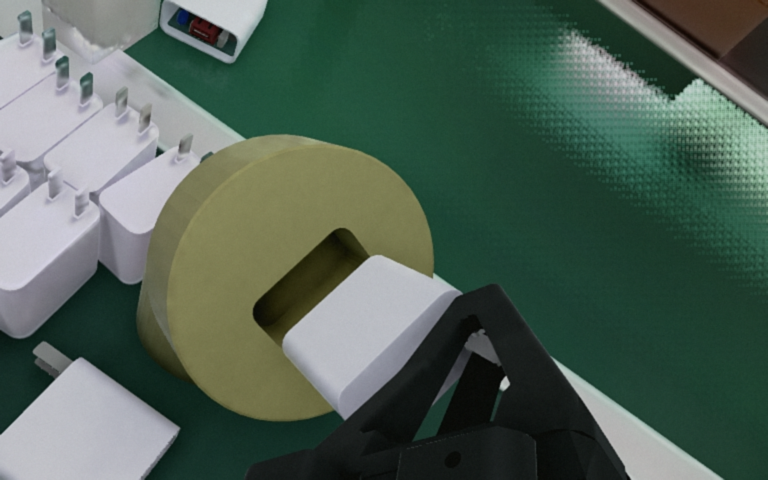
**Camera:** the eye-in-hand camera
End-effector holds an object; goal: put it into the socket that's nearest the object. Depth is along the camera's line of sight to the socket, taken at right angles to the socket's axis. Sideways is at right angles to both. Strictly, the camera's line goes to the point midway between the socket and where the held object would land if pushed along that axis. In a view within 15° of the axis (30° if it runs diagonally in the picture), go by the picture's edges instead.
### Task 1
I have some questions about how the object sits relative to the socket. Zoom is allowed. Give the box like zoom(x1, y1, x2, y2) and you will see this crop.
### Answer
zoom(200, 150, 510, 460)
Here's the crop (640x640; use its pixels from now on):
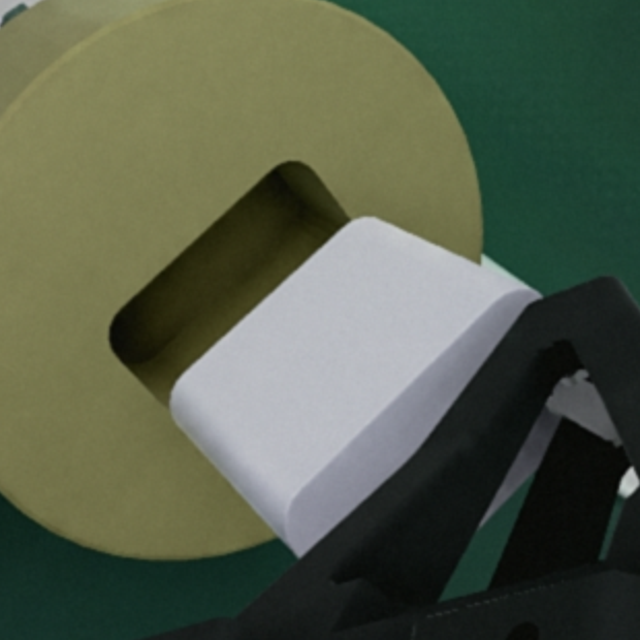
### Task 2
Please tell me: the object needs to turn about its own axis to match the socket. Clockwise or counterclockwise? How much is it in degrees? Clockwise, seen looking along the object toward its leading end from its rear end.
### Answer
counterclockwise, 1 deg
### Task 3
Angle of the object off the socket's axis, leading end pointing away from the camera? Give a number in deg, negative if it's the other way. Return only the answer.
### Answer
+5
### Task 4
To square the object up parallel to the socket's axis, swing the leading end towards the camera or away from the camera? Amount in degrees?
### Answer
towards, 5 deg
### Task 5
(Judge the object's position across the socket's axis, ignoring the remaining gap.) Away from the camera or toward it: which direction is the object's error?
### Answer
Away from the camera.
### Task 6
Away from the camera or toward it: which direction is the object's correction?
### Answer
Toward the camera.
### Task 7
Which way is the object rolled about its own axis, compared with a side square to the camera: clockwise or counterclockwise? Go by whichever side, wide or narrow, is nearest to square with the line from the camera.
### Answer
clockwise
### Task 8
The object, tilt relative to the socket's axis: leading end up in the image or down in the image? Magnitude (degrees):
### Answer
0 deg
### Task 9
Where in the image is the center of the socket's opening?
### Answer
(239, 286)
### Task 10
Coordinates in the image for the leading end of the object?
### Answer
(308, 350)
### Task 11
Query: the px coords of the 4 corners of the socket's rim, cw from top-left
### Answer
(94, 333), (296, 146), (369, 245), (182, 426)
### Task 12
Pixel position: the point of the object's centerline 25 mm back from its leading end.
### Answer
(370, 396)
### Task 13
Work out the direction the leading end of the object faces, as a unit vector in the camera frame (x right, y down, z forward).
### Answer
[-0.45, -0.18, 0.88]
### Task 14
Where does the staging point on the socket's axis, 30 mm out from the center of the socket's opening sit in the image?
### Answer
(309, 338)
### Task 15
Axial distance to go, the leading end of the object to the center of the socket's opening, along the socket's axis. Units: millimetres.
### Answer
27.7 mm
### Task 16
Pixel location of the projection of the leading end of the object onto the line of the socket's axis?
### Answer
(303, 333)
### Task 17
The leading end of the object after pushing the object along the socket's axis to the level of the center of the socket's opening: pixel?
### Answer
(243, 302)
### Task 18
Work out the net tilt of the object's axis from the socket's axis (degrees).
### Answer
5 deg
